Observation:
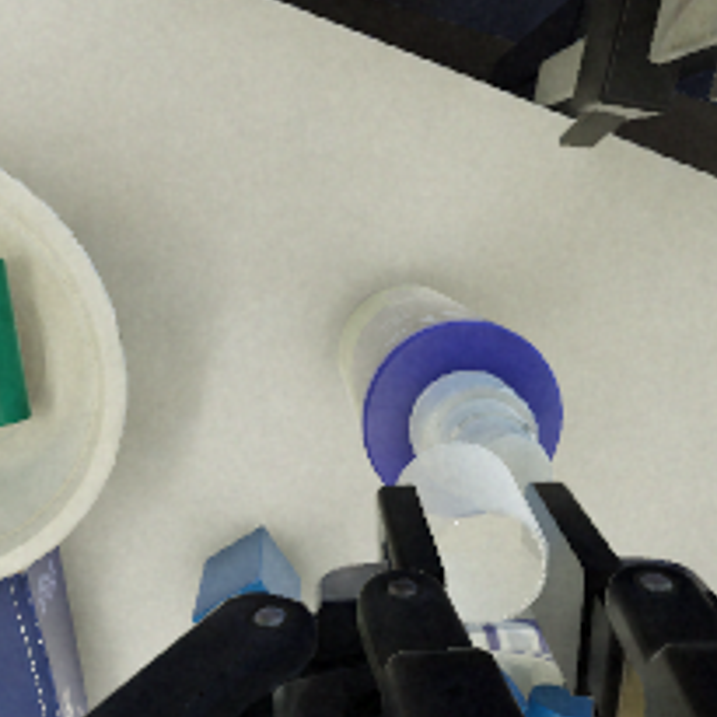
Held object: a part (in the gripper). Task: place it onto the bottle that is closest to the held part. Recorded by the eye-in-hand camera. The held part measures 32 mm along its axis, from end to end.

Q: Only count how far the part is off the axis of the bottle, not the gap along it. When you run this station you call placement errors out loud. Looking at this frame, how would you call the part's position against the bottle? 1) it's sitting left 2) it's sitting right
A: 1
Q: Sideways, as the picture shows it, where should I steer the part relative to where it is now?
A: Further right
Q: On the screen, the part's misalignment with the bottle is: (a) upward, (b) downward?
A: (b) downward
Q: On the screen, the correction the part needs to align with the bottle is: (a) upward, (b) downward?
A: (a) upward
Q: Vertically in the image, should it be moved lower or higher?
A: Higher
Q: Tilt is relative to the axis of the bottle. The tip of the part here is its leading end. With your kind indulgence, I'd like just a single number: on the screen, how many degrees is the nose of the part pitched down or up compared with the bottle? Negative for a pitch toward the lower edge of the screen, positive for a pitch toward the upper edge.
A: +4°
